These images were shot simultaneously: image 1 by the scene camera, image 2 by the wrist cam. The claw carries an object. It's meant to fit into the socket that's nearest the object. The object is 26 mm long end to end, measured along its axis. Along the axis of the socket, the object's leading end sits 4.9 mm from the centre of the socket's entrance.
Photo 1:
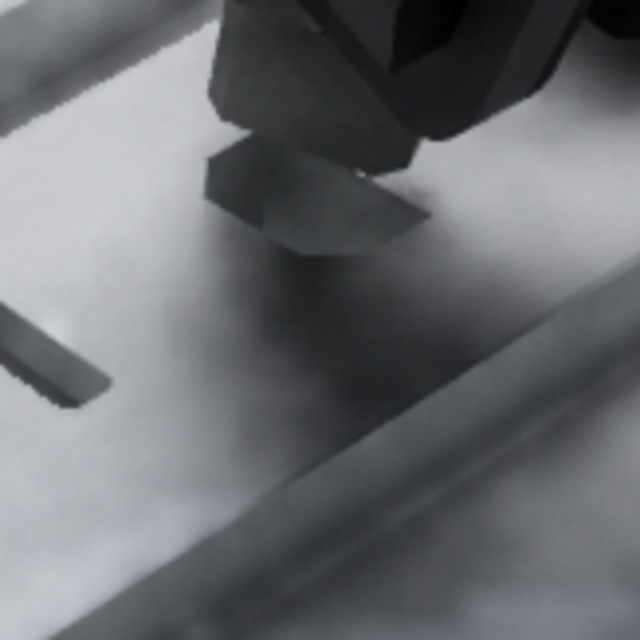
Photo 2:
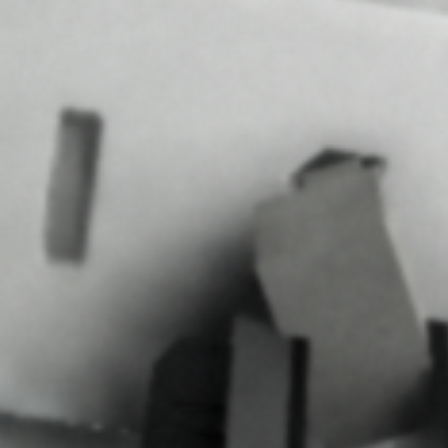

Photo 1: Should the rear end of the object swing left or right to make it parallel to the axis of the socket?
left
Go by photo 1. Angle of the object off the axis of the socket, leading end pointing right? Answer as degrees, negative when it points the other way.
-11
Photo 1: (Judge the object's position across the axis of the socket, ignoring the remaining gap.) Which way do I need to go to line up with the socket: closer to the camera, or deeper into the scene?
Closer to the camera.
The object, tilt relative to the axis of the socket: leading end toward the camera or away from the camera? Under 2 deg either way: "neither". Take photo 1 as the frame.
away
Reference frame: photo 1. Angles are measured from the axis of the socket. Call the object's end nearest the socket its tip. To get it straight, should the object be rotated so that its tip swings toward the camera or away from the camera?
Toward the camera
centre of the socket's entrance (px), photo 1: (299, 195)
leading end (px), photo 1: (315, 116)
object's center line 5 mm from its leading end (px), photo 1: (332, 52)
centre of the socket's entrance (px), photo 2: (324, 237)
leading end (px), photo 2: (345, 240)
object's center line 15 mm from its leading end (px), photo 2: (351, 297)
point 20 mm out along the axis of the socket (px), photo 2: (326, 270)
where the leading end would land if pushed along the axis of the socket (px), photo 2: (344, 232)
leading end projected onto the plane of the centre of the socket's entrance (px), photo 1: (311, 179)
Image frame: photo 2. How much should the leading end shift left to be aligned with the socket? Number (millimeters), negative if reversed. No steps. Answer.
2.2
